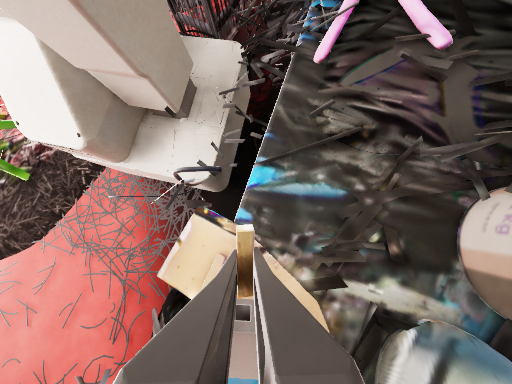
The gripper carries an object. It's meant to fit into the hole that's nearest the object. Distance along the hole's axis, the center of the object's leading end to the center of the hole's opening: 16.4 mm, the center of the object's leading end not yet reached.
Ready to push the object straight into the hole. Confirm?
No. Swing the object's tail end 6° towards the camera, pivoting on its leading end. Turn it 10° clockwise, as seen from its tail end. Move the object 1.9 mm left and 2.7 mm towards the camera. Then guide it straight in.
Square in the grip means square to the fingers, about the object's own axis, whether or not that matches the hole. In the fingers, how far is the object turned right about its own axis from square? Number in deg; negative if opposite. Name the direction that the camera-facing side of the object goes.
6
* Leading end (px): (245, 291)
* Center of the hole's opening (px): (242, 312)
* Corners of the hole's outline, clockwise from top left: (235, 304), (251, 305), (250, 321), (232, 320)
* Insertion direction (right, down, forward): [-0.03, 0.95, 0.30]
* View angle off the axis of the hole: 35°
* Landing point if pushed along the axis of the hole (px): (244, 308)
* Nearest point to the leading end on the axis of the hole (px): (242, 295)
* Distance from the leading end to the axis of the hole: 3.3 mm
